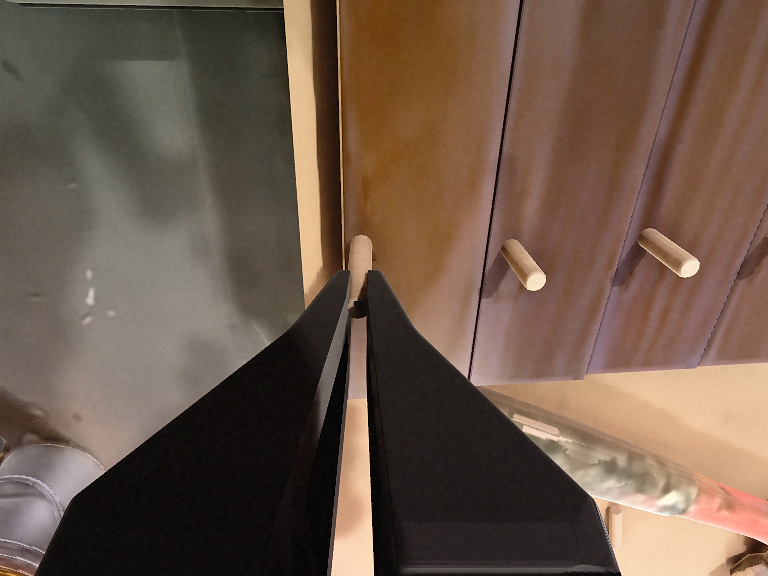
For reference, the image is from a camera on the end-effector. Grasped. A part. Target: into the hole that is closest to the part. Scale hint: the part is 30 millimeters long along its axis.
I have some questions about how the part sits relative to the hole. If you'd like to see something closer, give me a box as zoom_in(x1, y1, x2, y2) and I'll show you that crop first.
zoom_in(290, 180, 420, 310)
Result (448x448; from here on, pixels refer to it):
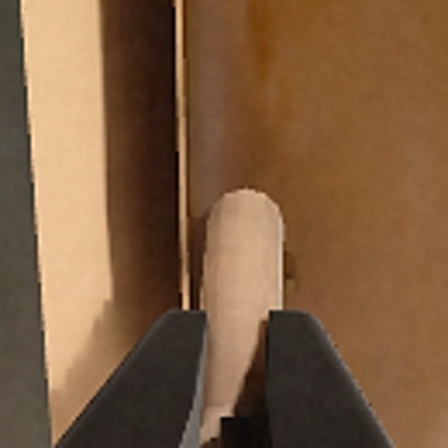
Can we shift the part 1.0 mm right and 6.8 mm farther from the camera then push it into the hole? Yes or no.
No. Tilt the part's rear end 6° right, pivoting on its leading end. Then make that move, and push it straight in.
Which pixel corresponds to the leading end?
(245,218)
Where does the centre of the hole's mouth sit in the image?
(267,277)
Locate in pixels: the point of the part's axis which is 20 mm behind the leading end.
(237,359)
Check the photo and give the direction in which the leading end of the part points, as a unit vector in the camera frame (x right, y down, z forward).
[-0.01, -0.54, 0.84]
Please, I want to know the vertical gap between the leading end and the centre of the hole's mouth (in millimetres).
2.9
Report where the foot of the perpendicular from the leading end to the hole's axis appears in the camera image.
(270,293)
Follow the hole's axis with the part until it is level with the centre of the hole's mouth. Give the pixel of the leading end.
(243,202)
